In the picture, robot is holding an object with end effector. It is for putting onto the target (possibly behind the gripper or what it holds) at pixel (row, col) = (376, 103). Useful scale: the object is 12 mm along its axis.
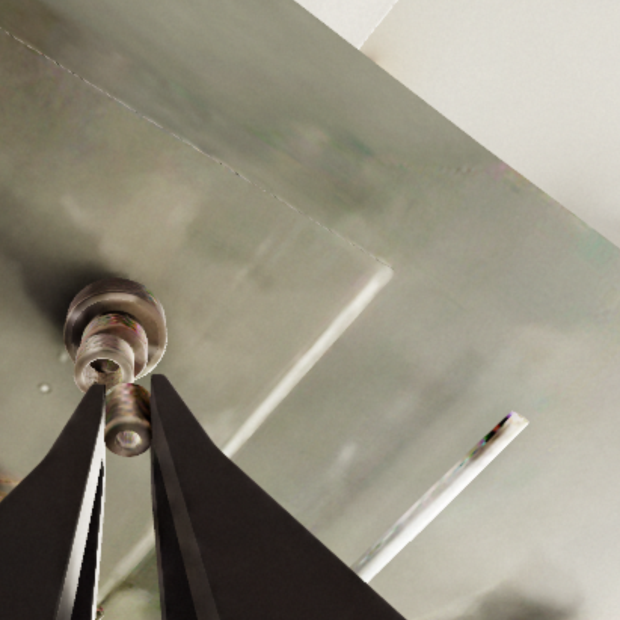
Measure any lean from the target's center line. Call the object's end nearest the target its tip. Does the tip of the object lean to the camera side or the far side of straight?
It leans to the camera side, by 7°.
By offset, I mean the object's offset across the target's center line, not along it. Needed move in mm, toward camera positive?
-2.4 mm
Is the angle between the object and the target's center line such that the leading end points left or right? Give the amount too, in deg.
left, 1°
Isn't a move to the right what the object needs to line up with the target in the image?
No
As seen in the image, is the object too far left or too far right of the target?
Too far right
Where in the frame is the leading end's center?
(127, 399)
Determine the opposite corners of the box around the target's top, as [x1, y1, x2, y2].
[73, 350, 134, 402]
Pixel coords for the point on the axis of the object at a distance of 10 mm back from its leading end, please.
(128, 432)
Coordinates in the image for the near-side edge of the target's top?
(104, 349)
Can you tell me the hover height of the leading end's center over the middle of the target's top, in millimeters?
12.3 mm
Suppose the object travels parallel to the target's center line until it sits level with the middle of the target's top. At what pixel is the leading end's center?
(128, 369)
